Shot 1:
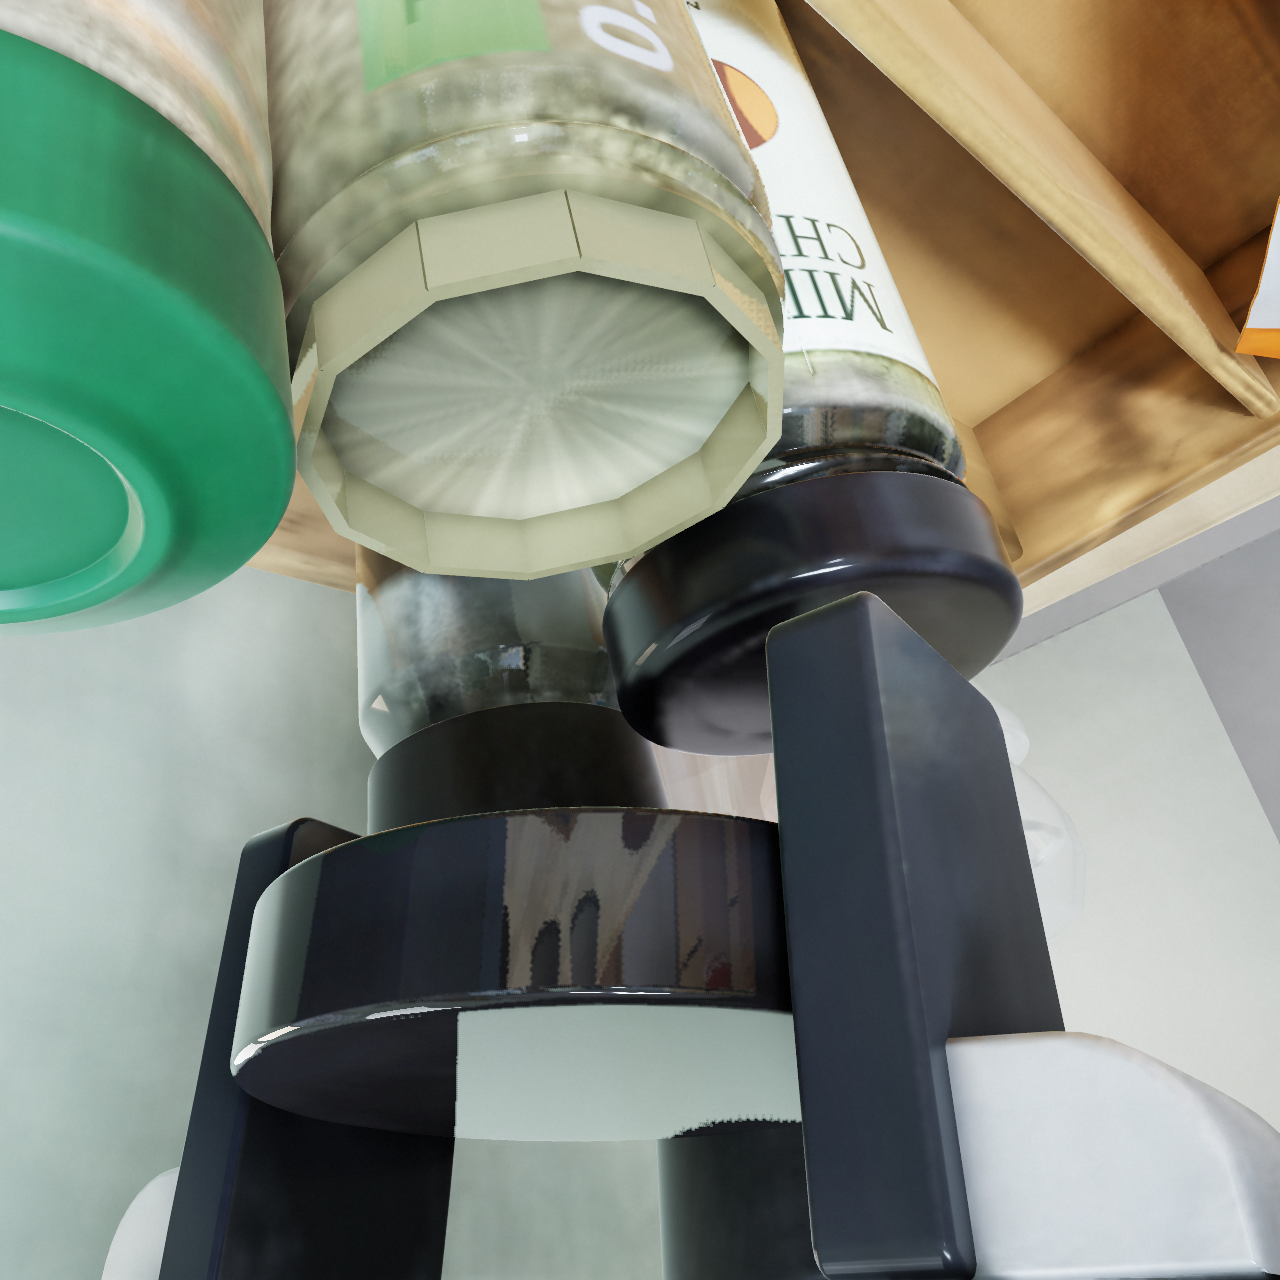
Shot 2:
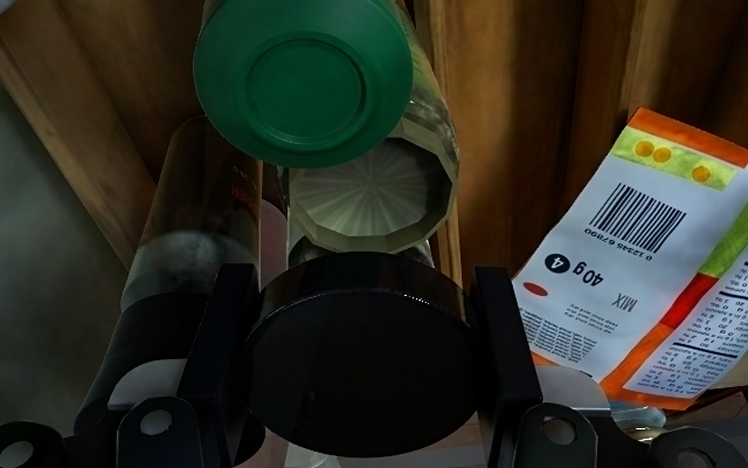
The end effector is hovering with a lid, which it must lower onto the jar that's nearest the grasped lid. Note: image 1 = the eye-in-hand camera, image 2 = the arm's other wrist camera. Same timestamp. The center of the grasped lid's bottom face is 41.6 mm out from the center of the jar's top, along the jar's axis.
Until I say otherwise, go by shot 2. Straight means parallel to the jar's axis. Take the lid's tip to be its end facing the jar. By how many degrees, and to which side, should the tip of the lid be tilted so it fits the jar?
5° to the left
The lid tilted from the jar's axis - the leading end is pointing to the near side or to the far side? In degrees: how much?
Far side, 10 degrees
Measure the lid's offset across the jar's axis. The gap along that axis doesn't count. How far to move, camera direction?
2 mm toward the camera.
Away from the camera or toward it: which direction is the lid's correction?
Toward the camera.
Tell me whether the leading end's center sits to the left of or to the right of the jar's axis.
Left
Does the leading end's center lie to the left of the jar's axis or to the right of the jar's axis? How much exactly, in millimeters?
Left, 6 mm
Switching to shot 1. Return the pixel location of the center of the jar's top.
(550, 448)
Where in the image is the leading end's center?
(596, 935)
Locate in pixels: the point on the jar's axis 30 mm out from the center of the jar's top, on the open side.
(612, 759)
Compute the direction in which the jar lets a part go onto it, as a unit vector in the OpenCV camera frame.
[-0.19, -0.87, 0.46]
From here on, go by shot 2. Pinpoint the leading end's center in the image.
(363, 343)
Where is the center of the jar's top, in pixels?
(373, 200)
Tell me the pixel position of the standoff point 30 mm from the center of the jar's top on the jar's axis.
(386, 292)
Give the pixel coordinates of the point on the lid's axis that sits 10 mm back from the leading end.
(362, 381)
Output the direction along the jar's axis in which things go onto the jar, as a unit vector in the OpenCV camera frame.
[-0.09, -0.71, 0.70]
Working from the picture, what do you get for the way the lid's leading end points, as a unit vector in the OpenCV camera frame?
[0.00, -0.59, 0.81]
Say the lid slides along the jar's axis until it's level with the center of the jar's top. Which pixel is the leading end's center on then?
(349, 208)
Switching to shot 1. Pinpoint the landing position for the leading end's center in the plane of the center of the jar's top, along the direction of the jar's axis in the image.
(517, 490)
